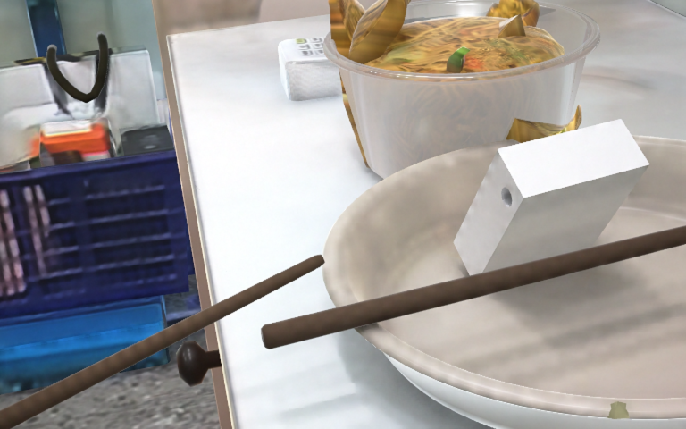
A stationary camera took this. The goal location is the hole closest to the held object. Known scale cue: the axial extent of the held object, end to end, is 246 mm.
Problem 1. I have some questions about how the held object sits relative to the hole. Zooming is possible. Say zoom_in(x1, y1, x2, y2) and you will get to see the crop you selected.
zoom_in(240, 80, 580, 420)
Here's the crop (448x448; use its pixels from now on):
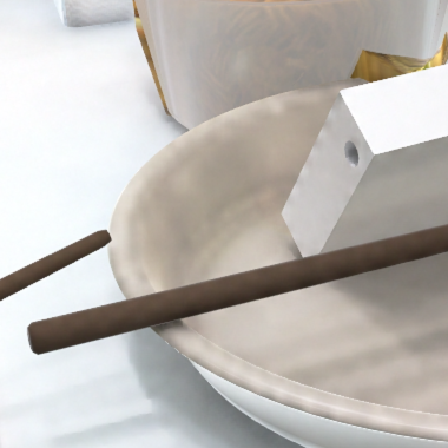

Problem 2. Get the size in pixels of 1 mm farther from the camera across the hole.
1.8

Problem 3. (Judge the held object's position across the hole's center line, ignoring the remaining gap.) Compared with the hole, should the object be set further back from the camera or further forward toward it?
Further forward

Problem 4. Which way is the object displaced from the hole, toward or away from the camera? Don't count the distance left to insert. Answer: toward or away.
away

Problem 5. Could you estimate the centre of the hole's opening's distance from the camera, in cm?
34.8 cm

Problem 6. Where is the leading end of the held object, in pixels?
[108, 234]

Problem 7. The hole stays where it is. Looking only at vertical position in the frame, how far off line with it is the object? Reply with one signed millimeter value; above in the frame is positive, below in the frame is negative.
-3.9 mm

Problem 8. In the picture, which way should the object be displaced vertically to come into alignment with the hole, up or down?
Up

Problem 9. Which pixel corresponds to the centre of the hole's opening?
[351, 154]

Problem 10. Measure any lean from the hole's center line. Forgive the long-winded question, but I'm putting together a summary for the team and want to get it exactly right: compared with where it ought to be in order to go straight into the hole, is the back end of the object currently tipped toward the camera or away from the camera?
Away

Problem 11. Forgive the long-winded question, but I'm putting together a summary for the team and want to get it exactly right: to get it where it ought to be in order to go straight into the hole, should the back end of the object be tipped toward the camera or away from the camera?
Toward

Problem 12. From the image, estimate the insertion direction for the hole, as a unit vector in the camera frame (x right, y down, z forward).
[0.92, -0.23, 0.32]

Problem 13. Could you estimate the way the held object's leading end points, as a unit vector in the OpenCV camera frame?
[0.87, -0.44, 0.21]

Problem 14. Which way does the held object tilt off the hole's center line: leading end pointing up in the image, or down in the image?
Up

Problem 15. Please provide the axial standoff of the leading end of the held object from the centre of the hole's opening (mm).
67.1

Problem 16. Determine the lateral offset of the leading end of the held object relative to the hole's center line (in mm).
4.8
